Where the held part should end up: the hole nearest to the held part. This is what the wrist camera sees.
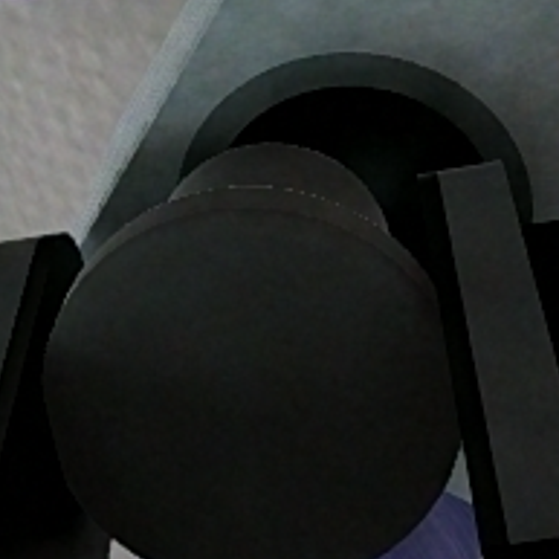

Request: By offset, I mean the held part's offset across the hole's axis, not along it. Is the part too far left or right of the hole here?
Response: left

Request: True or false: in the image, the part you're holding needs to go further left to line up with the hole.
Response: False

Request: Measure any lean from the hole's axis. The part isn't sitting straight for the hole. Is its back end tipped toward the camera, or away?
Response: Toward

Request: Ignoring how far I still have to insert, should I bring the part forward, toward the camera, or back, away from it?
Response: I should bring it forward.

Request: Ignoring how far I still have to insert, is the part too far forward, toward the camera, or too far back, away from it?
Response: It's too far back.
